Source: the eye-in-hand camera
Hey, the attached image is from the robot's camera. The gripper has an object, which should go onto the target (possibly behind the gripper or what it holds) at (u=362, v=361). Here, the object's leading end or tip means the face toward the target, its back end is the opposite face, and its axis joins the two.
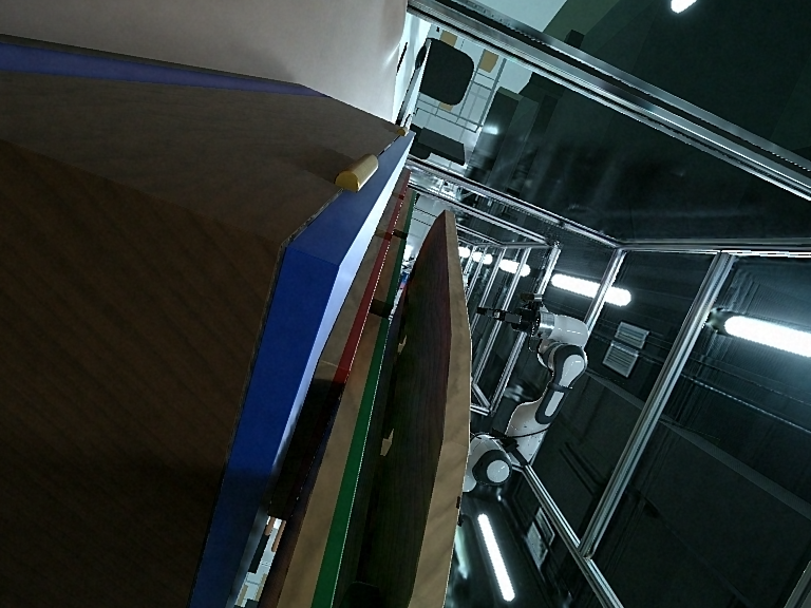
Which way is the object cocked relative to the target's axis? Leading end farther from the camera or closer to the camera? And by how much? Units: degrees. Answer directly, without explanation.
0 degrees

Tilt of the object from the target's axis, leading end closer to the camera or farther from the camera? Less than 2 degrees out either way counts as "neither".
neither

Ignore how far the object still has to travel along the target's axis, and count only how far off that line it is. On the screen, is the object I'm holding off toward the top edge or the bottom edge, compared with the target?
bottom

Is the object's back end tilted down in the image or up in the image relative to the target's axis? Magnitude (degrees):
1 degree down
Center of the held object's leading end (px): [395, 375]
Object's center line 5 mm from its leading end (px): [405, 379]
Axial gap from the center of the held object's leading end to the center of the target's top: 18 mm
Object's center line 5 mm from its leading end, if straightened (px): [405, 379]
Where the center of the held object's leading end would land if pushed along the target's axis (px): [361, 363]
